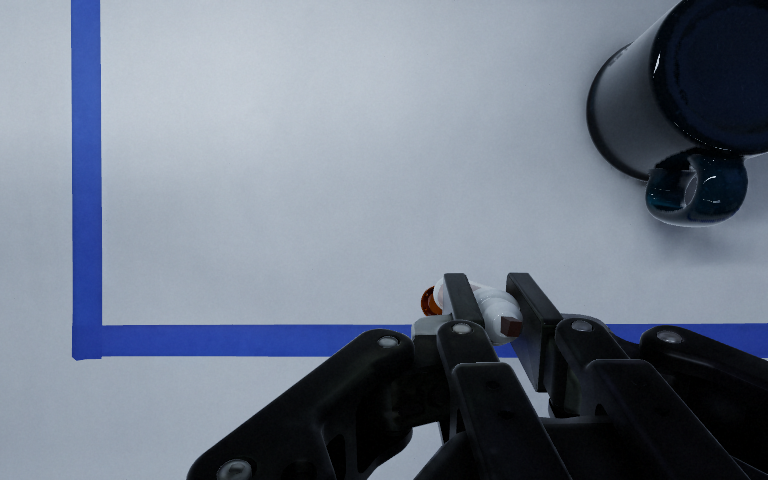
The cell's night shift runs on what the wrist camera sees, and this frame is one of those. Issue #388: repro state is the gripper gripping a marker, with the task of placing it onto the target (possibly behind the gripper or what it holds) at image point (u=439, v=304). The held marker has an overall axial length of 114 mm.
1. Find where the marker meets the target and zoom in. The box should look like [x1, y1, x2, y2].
[400, 250, 500, 350]
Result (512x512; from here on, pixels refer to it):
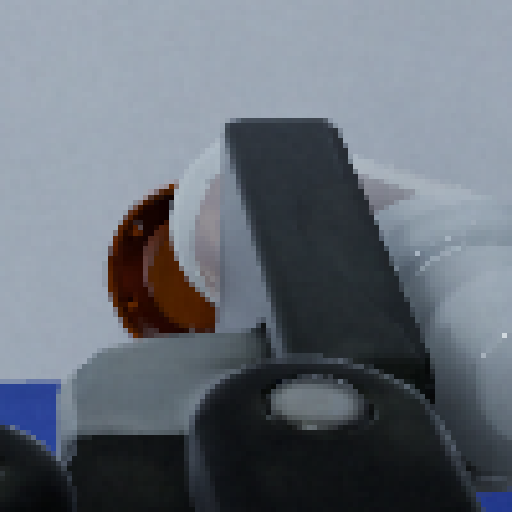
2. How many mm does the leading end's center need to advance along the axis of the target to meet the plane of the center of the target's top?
Hard to tell when looking along the axis: roughly 0 to 26 mm. A side view would settle it.
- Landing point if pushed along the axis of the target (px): x=260, y=218
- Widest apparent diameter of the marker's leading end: 188 px
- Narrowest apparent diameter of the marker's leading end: 186 px
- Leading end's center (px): x=263, y=223
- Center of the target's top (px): x=201, y=280
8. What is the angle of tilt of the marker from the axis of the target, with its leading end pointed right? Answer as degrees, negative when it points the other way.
-4.9
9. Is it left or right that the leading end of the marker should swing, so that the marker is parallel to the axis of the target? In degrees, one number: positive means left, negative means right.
-4.9
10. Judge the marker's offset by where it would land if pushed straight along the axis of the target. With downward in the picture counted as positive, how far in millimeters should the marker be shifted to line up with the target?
+6 mm
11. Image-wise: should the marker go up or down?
Down
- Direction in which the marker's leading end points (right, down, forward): [-0.01, 0.02, 1.00]
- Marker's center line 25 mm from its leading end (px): x=306, y=247
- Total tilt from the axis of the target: 5.0°
